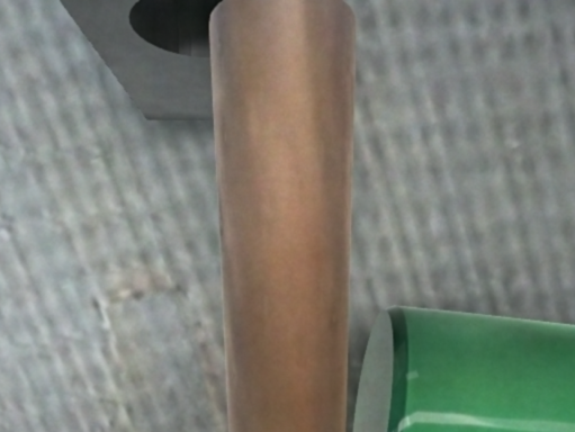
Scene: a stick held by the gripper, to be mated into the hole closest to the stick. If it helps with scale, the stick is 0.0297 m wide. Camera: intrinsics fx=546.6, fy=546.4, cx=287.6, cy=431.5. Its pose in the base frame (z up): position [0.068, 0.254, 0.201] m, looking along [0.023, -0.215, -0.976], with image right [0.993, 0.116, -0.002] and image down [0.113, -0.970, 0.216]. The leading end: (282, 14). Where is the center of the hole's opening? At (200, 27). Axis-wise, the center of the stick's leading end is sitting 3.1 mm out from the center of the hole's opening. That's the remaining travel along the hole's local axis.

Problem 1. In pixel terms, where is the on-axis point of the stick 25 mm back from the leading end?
(284, 151)
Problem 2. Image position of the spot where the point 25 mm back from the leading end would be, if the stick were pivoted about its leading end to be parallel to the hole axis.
(282, 148)
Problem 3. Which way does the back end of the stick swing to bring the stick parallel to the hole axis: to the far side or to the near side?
near side
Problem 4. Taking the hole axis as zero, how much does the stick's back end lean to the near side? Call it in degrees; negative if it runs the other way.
-6.5
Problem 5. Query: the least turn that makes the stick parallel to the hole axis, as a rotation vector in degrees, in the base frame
[-7, -1, -1]
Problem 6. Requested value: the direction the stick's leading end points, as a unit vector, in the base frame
[-0.12, 0.99, 0.11]
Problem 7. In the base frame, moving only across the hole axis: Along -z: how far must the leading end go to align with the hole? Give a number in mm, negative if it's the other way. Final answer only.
12.1
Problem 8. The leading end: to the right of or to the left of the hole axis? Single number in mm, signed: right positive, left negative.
17.5
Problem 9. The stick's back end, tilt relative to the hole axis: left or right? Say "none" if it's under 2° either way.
none
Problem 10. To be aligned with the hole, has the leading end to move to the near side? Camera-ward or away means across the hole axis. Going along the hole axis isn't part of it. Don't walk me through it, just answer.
no
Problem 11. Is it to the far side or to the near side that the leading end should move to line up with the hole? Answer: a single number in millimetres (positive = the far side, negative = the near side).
13.6
